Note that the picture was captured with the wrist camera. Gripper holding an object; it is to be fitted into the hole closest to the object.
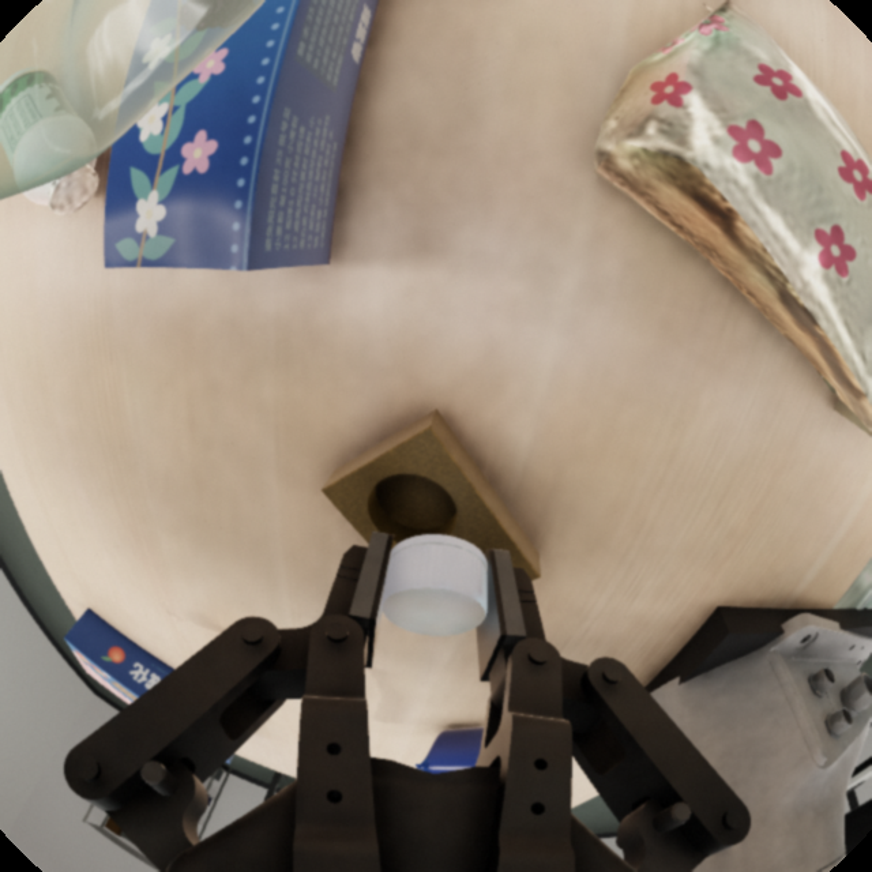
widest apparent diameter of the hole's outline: 91 px
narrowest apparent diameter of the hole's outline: 71 px
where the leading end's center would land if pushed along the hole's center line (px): [446, 519]
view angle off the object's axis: 55 deg
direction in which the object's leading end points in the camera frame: [0.07, -0.59, 0.80]
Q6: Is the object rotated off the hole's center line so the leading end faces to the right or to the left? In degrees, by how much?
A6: 6 deg left
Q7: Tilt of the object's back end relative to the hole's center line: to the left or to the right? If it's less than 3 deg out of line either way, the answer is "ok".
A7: right
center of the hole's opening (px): [411, 512]
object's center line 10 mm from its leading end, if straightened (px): [432, 588]
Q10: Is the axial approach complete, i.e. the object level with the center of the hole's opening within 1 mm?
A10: no
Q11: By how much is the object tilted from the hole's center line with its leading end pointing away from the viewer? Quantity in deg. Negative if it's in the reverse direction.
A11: -9
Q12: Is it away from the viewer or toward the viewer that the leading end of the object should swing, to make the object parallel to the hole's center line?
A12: away
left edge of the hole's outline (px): [367, 500]
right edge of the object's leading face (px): [485, 572]
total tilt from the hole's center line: 11 deg
